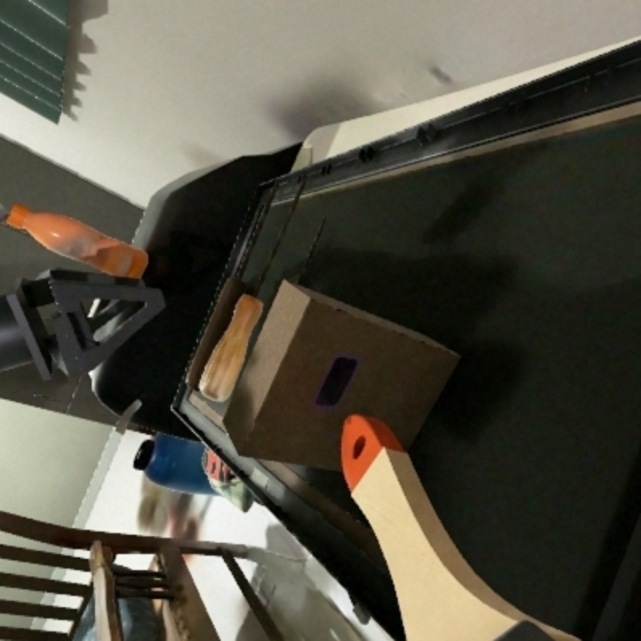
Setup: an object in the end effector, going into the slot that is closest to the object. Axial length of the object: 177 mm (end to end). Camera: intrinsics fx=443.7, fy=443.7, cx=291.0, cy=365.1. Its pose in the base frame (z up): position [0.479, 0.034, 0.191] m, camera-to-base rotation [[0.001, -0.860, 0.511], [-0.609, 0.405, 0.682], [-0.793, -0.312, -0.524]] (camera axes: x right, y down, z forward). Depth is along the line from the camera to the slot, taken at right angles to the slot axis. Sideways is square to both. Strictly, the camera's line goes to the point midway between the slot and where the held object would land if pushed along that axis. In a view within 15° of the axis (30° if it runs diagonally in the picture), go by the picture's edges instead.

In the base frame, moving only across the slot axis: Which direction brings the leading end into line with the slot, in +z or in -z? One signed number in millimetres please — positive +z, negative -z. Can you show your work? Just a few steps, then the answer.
Move right ≈ 6.0 mm, along [0.59, -0.74, -0.33]
Move away from the camera ≈ -4.6 mm, along [-0.20, 0.26, -0.94]
z: 6.0 × -0.33 + -4.6 × -0.94 = 2.3 mm
Final answer: 2.3
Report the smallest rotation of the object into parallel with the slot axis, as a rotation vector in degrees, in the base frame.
[10, -12, 6]
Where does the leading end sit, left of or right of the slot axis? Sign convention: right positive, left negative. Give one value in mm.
-6.0
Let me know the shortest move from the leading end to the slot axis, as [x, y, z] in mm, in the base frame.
[4.5, -5.6, 2.4]
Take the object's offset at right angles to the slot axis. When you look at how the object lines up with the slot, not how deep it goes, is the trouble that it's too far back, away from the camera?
Yes
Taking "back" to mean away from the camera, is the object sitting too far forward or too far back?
too far back
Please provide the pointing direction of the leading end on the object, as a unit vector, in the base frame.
[0.81, 0.52, -0.26]
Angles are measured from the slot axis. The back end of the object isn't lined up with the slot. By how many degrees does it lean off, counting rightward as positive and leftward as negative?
-11°
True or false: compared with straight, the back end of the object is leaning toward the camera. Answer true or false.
true
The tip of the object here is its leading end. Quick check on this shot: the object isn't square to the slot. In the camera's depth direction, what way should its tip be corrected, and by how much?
Toward the camera, 13°
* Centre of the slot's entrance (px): (336, 382)
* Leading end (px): (354, 420)
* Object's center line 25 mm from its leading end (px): (370, 457)
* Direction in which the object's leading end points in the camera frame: [-0.11, -0.41, 0.91]
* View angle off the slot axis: 40 degrees
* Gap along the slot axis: 19.1 mm
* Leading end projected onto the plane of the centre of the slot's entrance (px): (332, 397)
